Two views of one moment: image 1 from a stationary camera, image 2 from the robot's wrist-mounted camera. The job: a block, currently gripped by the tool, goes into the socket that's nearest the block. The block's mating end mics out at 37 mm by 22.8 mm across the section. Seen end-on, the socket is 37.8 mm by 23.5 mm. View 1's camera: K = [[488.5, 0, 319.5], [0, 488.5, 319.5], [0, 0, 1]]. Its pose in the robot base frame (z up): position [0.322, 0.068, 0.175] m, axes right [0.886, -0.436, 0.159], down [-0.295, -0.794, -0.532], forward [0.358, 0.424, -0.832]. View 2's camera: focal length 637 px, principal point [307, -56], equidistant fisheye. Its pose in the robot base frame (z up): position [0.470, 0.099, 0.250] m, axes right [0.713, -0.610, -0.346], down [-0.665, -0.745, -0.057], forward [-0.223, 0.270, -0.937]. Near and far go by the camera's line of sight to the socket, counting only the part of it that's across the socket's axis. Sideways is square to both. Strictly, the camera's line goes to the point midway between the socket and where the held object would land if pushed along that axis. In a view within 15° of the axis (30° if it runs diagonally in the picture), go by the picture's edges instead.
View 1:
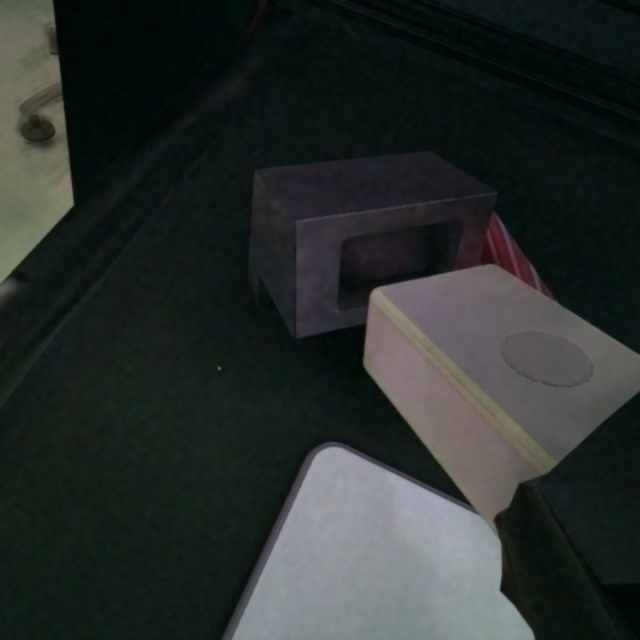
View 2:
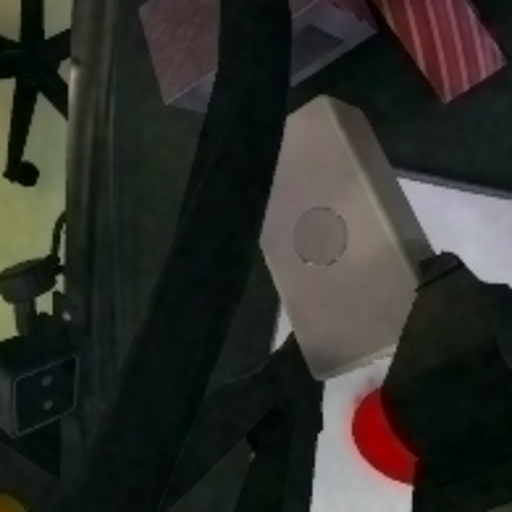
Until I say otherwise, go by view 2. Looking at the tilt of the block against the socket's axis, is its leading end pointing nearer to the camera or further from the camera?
further
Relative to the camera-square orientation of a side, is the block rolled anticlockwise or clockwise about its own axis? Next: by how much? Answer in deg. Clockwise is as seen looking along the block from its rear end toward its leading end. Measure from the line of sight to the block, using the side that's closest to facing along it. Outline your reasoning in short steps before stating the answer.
Across its leading end, its midline runs from [249, 157] to [342, 98]
Square to the camera, that would run from [238, 151] to [350, 106]
So it's rolled about 25° anticlockwise
Final answer: anticlockwise, 25°
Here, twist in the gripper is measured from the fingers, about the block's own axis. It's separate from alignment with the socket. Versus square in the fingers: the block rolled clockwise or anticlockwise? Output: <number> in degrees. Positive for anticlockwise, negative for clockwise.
-1
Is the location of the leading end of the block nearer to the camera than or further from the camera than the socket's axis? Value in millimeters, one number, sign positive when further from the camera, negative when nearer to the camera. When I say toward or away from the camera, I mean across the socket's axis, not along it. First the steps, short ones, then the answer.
View 2: leading end at [294, 129], socket at [278, 65]
View 1: leading end at [426, 311], socket at [400, 265]
Let g be the gap along the axis, d the offset away from view 2's camera, and s the offset to the right in view 2
s ≈ -2.6 mm
In view 2 it looks 19.5 mm out along the axis: 0.9 g + 0.43 d = 19.5
In view 1 it looks -3.3 mm across the axis (right is positive): -0.94 d + 0.35 s = -3.3
Solving: g = 20.5 mm, d = 2.5 mm
Final answer: 2.5
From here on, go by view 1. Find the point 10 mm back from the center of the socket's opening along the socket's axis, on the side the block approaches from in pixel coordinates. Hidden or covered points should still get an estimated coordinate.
[418, 284]
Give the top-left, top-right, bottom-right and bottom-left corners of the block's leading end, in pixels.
[367, 284], [493, 260], [474, 333], [360, 362]
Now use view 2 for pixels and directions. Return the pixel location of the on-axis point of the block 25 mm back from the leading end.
[325, 204]
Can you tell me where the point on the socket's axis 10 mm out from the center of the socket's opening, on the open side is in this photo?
[289, 93]
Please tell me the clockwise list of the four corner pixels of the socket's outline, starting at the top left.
[208, 88], [306, 22], [345, 41], [253, 101]
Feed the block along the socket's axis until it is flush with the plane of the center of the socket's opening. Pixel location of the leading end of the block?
[271, 71]
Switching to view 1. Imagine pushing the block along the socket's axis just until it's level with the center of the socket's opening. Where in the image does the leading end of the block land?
[388, 271]
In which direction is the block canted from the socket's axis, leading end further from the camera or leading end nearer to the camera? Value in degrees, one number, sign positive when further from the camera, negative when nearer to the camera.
1
